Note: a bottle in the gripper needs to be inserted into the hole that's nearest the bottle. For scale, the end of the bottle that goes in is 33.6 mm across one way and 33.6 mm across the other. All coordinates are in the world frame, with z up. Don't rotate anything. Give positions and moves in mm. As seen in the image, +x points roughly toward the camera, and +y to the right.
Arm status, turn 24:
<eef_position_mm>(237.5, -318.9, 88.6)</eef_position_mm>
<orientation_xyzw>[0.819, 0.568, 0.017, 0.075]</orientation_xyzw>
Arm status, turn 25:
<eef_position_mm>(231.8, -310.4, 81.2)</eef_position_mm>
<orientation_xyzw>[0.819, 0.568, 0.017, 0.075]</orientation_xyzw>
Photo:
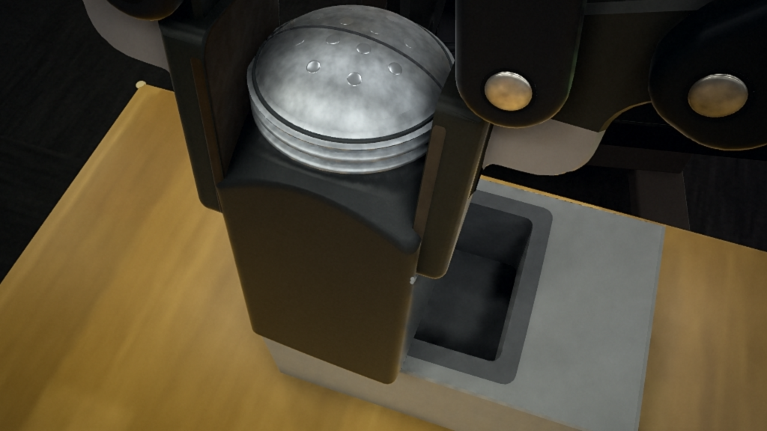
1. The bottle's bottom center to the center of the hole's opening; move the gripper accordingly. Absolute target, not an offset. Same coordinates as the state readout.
(221.5, -289.6, 75.1)
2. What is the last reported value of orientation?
[0.819, 0.568, 0.017, 0.075]
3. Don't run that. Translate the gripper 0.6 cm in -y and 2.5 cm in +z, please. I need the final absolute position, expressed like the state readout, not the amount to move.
(231.8, -316.4, 106.2)
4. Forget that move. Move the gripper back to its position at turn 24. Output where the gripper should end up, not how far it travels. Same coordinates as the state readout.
(237.5, -318.9, 88.6)
